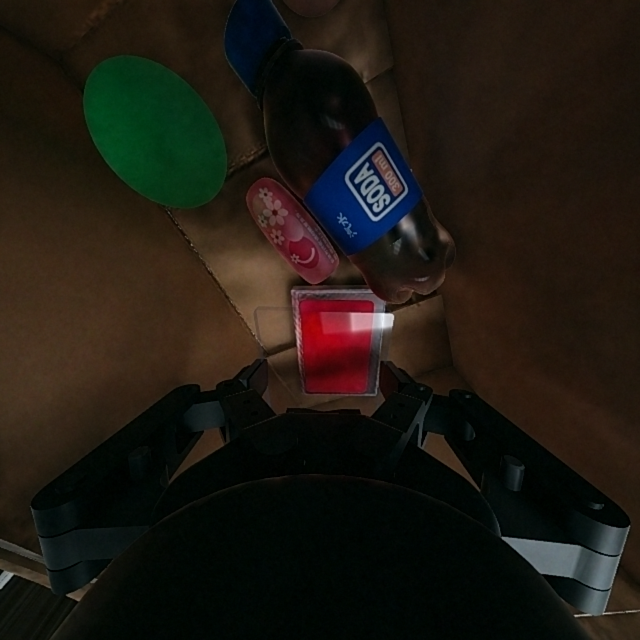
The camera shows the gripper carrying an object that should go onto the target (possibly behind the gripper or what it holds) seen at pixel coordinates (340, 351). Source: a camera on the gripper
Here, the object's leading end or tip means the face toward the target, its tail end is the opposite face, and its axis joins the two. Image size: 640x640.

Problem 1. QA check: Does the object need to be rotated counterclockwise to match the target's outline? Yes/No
Yes
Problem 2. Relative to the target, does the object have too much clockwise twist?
Yes.
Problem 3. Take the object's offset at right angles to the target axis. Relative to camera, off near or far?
Near
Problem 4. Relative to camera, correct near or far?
Far
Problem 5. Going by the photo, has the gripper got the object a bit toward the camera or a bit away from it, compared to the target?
A bit toward the camera, 7.7 mm.
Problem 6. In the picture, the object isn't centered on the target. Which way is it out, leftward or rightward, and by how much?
Leftward, 14.6 mm
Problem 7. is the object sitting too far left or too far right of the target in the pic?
too far left
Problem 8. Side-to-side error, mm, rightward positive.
-14.6 mm
